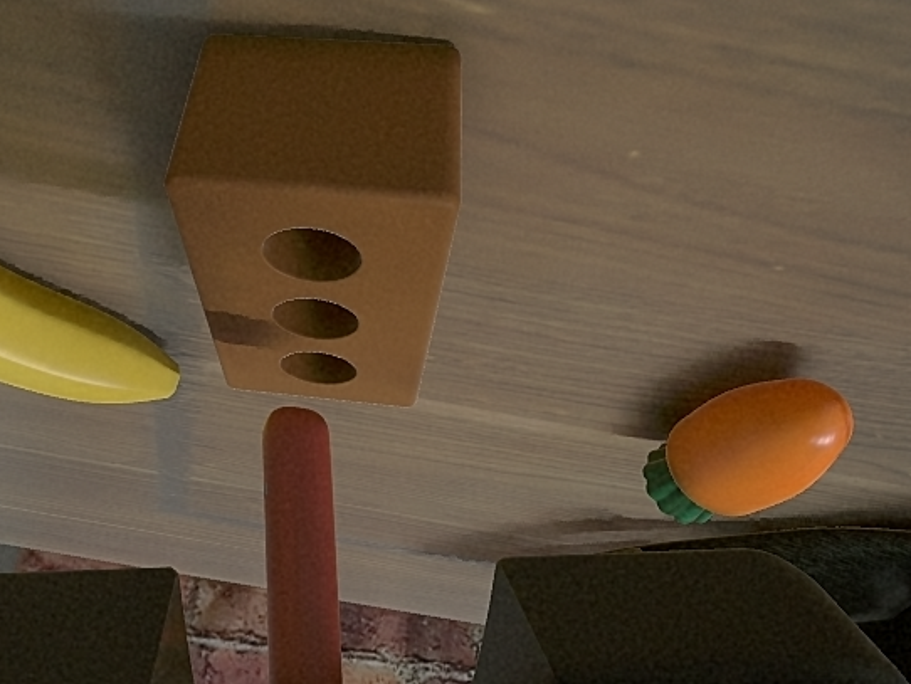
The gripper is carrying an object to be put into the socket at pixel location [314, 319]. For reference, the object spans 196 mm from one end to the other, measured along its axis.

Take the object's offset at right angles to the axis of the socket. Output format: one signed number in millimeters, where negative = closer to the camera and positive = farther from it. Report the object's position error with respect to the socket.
10
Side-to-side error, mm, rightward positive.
-2 mm
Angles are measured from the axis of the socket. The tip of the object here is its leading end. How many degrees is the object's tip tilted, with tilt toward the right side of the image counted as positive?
-5°
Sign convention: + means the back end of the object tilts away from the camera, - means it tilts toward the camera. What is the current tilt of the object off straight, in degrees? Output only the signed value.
-5
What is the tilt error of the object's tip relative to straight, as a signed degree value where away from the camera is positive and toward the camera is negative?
+5°
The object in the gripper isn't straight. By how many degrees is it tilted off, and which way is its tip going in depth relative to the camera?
5°, tip away from the camera
